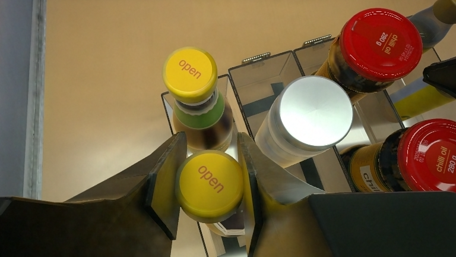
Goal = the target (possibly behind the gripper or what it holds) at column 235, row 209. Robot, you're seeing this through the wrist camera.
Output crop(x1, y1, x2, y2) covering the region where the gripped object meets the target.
crop(140, 87, 310, 257)
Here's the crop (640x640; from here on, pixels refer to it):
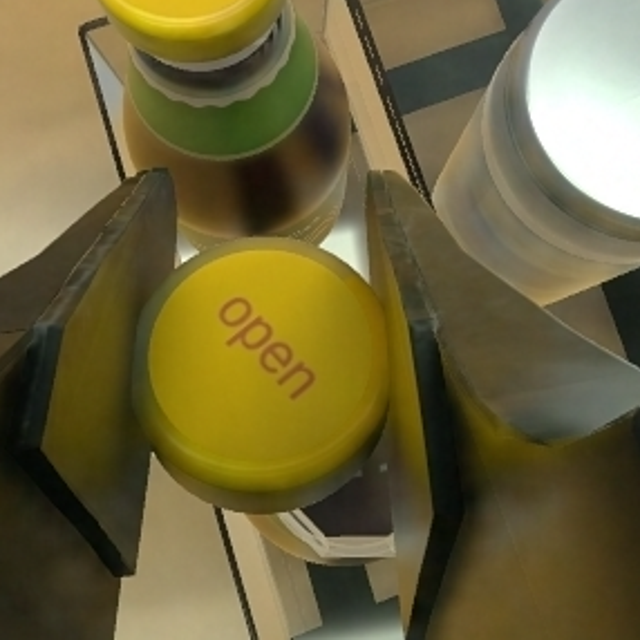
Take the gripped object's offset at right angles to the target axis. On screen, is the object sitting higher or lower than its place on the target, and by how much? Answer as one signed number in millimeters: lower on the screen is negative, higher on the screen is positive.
+9.8 mm
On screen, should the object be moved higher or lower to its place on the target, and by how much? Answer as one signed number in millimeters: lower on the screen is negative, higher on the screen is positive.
-9.8 mm
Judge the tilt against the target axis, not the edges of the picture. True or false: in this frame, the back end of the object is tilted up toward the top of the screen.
True
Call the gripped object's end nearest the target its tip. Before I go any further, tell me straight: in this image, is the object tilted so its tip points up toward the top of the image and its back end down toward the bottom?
No
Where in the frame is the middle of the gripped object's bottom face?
(265, 386)
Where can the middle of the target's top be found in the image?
(358, 460)
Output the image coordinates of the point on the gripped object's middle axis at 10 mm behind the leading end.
(262, 358)
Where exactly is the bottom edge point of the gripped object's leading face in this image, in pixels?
(261, 516)
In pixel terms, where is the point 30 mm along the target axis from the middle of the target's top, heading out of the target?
(369, 477)
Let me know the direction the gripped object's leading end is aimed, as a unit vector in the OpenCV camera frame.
[-0.01, 0.55, 0.84]
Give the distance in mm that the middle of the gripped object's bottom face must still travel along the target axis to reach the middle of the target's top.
Hard to tell from nearly end-on: roughly 5 to 20 mm. A look from the side would settle it.
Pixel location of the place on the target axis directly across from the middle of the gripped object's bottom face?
(361, 464)
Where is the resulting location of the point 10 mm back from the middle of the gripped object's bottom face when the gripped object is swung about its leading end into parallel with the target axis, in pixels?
(261, 385)
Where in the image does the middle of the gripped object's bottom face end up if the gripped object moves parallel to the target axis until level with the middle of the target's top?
(269, 387)
